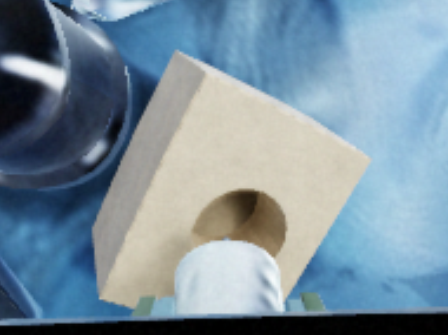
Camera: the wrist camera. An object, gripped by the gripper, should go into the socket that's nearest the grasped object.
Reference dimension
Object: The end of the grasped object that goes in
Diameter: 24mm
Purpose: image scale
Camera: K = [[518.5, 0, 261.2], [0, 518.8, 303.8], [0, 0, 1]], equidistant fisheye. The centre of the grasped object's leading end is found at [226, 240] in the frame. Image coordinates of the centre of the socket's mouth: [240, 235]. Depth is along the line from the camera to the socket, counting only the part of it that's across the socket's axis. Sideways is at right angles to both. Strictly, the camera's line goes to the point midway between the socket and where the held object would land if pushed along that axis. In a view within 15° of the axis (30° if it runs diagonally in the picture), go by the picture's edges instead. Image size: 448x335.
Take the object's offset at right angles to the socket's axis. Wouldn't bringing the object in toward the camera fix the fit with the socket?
No
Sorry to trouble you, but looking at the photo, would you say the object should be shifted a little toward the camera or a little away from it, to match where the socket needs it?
away
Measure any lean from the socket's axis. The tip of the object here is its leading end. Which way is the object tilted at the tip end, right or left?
Right
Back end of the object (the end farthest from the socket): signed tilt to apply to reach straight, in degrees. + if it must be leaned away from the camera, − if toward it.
-5°
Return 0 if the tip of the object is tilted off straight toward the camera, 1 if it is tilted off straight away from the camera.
0
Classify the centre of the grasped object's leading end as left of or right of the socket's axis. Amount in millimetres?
left, 4 mm
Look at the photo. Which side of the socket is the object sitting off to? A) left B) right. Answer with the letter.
A
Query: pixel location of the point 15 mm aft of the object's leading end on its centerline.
[227, 283]
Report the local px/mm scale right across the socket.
4.0
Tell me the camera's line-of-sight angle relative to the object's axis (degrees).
41 degrees
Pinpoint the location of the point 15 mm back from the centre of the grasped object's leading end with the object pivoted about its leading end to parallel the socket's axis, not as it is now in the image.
[243, 270]
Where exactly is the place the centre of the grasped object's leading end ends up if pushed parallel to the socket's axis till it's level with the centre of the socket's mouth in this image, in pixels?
[224, 237]
